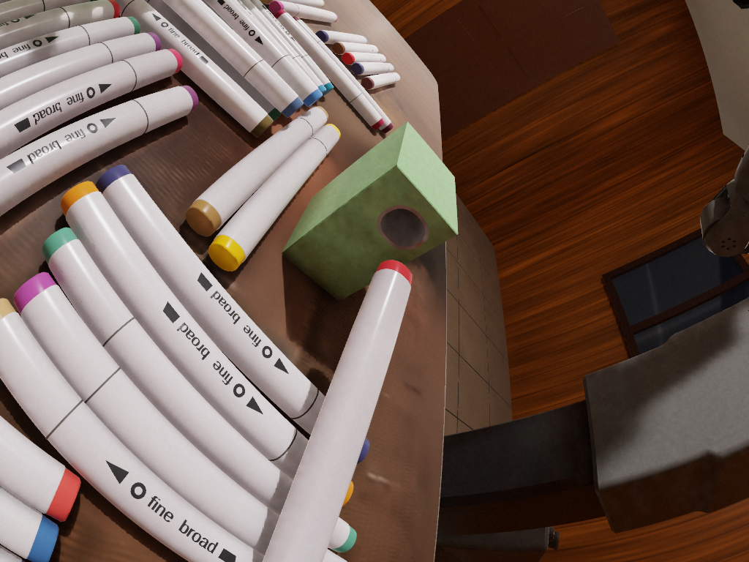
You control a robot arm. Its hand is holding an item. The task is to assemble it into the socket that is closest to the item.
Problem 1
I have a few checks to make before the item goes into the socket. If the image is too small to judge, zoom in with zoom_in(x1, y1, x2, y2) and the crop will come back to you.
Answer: zoom_in(290, 170, 560, 440)
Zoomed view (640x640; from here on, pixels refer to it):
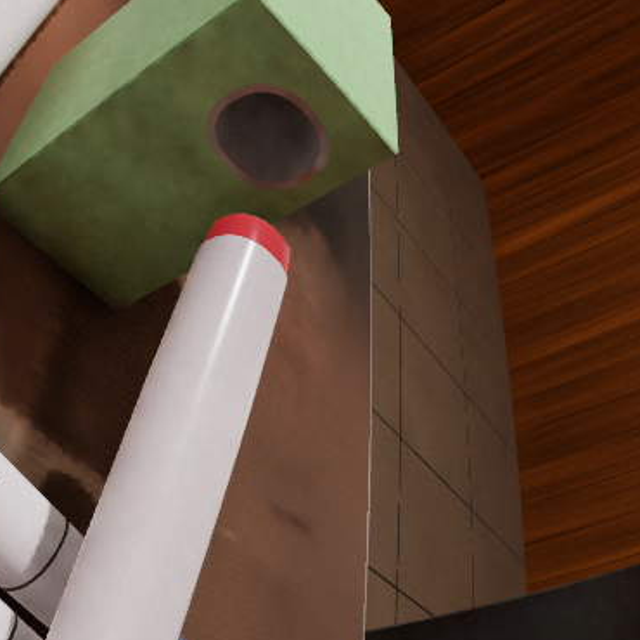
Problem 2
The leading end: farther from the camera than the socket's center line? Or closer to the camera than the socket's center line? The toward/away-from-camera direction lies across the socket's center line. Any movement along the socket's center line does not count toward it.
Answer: Farther
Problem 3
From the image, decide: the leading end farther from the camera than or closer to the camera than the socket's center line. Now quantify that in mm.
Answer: Farther, 7.8 mm
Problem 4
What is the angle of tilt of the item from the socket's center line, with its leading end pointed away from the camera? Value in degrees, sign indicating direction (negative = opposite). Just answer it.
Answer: -10
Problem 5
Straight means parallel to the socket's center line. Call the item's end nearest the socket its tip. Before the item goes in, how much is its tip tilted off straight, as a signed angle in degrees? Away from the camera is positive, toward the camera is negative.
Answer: -10°
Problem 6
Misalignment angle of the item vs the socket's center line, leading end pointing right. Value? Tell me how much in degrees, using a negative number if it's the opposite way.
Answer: 7
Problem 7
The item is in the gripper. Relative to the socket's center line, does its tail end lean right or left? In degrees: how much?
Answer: Left, 7 degrees
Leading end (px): (251, 240)
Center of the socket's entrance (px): (268, 138)
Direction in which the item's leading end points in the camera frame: [0.29, -0.77, 0.57]
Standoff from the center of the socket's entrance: 18.4 mm
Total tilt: 12 degrees
